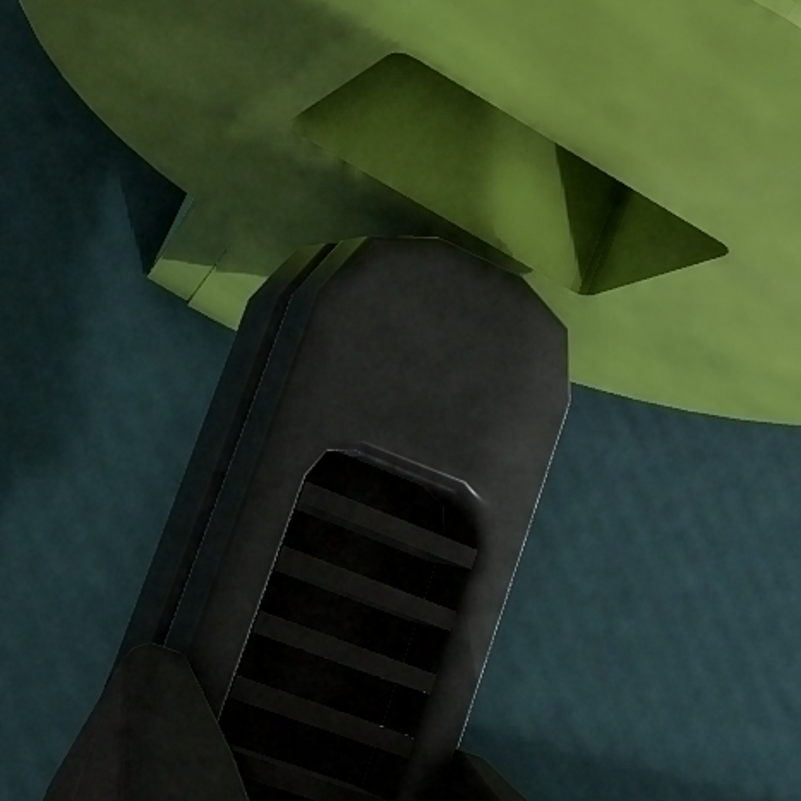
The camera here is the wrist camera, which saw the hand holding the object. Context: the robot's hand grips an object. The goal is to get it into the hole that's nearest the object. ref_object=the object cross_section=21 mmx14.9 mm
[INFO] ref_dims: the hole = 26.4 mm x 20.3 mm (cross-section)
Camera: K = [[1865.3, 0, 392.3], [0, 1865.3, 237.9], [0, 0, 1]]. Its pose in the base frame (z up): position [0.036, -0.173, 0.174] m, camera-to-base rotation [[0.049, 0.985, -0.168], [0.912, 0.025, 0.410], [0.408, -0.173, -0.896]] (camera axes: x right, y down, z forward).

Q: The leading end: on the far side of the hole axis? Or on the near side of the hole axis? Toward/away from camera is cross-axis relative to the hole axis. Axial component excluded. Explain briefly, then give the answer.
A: Leading end at (437, 261), hole at (500, 185)
Gap along the axis ≈ 2.4 mm
Pushed straight in, it lands at (449, 234)
Its miss has a component of 64.2 px to the far side
Scale that way ≈ 5.16 px/mm
Offset = 64.2 / 5.16 = 12.4 mm
=> far side
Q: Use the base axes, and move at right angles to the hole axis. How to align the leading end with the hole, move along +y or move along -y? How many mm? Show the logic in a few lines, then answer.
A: Move right ≈ 2.0 mm, along [0.43, 0.84, 0.34]
Move to the far side ≈ -12.5 mm, along [0.16, 0.30, -0.94]
y: 2.0 × 0.84 + -12.5 × 0.3 = -2.1 mm
=> -y, 2.1 mm
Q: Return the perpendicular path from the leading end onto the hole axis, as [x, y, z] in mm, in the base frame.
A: [-1.1, -2.1, 12.4]
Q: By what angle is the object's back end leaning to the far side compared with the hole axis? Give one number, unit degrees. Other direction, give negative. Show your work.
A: If it were straight, the object would be seen about 70° from end-on
It's seen about 77° from end-on
Its back end leans 77 - 70 = 7° to the far side, so its leading end points to the near side
=> 7
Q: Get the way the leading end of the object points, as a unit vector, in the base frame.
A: [-0.93, 0.37, 0.09]
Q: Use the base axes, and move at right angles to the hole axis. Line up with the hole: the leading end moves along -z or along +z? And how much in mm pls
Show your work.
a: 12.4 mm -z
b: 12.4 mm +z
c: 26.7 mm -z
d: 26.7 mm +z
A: Move right ≈ 2.0 mm, along [0.43, 0.84, 0.34]
Move to the far side ≈ -12.5 mm, along [0.16, 0.30, -0.94]
z: 2.0 × 0.34 + -12.5 × -0.94 = 12.4 mm
=> b
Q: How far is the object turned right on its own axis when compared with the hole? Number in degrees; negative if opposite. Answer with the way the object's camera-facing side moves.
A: 4
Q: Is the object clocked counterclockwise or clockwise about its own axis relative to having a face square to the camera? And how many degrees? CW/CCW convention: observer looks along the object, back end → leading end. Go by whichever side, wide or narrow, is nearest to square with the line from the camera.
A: clockwise, 24°
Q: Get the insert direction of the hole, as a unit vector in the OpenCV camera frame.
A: [0.38, -0.86, 0.34]
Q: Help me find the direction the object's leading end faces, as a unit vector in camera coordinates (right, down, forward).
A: [0.33, -0.92, 0.23]
